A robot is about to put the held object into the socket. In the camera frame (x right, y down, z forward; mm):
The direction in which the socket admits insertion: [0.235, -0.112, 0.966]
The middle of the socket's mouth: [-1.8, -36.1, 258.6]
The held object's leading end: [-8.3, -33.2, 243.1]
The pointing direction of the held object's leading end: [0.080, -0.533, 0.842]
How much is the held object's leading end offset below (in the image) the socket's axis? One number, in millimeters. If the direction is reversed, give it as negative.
1.1
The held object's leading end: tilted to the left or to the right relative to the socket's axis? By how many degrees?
left, 7.6°
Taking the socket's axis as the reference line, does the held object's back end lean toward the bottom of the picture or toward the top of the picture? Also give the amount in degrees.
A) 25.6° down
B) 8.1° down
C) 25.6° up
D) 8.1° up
A
